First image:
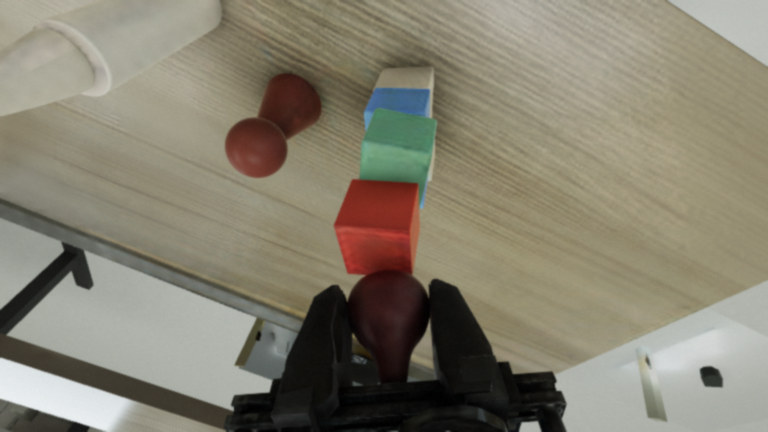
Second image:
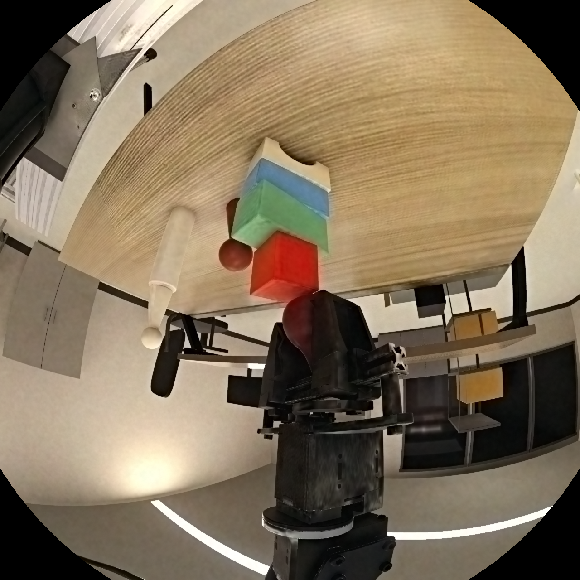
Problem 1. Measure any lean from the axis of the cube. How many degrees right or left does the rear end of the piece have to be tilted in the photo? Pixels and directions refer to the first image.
13.3° left.

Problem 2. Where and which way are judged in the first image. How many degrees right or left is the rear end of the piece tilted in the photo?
13.3° right.

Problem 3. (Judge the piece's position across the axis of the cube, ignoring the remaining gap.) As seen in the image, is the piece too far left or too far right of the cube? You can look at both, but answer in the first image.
Too far right

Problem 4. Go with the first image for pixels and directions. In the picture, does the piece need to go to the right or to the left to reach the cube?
It needs to go to the left.

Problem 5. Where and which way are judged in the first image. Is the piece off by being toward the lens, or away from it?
Away from the lens, 13.2 mm.

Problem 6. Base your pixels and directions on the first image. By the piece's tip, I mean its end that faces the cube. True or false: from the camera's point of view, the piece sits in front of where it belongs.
False

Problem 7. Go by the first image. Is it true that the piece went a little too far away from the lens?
Yes
